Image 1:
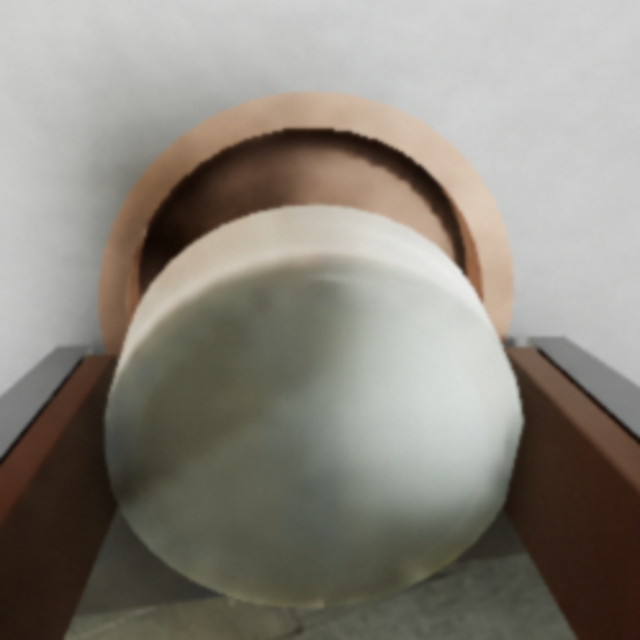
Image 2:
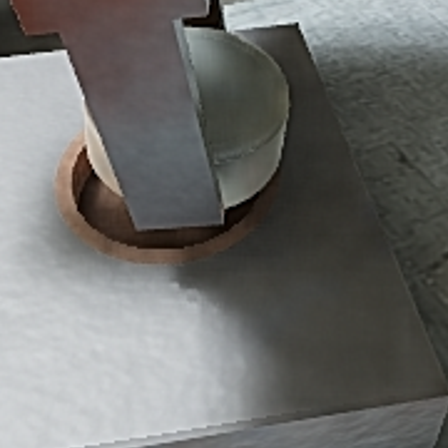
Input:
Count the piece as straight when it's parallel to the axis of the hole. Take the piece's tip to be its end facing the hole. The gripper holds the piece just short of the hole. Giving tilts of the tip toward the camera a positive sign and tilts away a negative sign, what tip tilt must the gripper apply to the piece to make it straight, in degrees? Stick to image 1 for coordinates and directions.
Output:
-6.0°
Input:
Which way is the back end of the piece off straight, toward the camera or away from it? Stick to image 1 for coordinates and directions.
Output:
Away from the camera, by 6.0°.
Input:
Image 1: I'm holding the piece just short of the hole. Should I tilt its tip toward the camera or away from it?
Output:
Away from the camera.
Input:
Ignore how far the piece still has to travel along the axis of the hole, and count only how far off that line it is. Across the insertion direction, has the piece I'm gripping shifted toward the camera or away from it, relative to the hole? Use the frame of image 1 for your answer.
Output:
It has shifted away from the camera.
